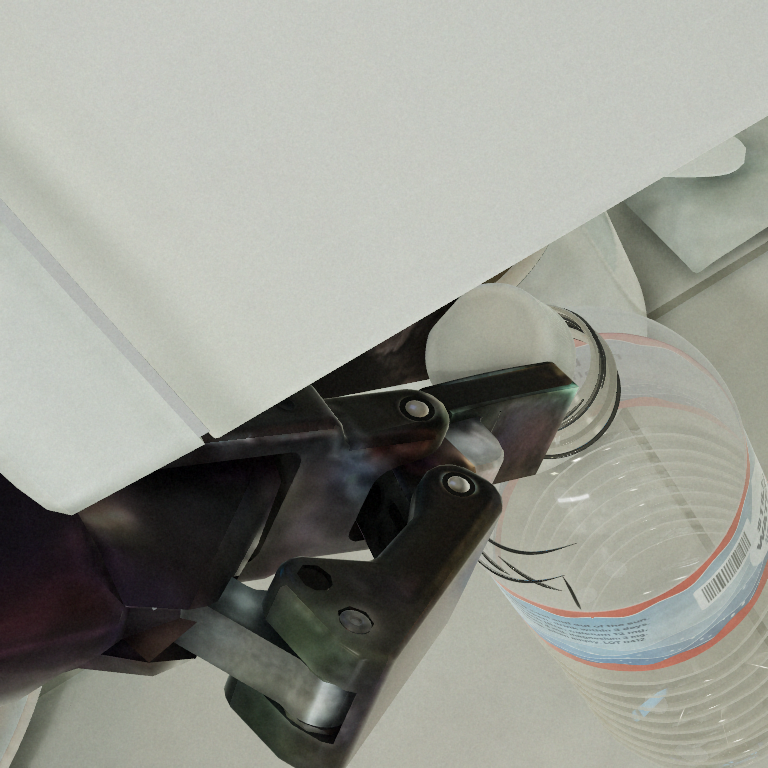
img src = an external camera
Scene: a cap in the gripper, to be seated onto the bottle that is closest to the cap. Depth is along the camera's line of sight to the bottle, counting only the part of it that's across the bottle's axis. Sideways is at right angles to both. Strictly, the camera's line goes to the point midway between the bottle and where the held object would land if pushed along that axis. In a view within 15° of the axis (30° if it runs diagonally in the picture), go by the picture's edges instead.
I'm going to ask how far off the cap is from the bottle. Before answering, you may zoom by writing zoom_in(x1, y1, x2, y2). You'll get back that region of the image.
zoom_in(360, 190, 620, 450)
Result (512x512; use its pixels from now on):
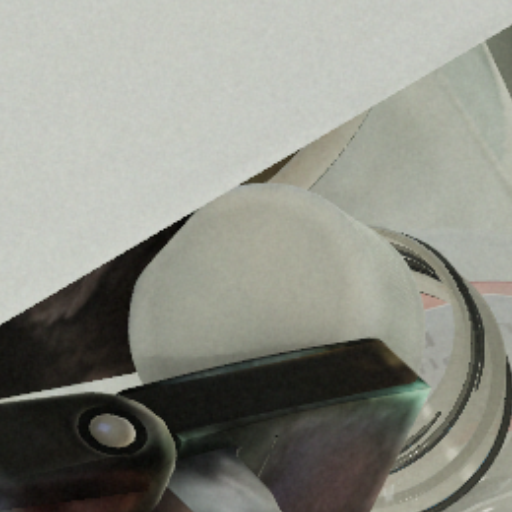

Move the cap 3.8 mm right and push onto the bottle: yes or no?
No. Swing the cap's rear end 11° right, pivoting on its leading end. Then make that move, and guide it straight on.

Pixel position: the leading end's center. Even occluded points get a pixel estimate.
(300, 345)

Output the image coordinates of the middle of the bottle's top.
(341, 337)

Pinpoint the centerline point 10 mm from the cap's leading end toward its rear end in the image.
(258, 316)

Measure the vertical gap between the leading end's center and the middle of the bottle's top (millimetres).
2.9

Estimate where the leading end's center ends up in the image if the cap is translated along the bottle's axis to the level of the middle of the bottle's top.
(307, 357)

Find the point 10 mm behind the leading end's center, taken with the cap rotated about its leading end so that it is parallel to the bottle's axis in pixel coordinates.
(274, 304)
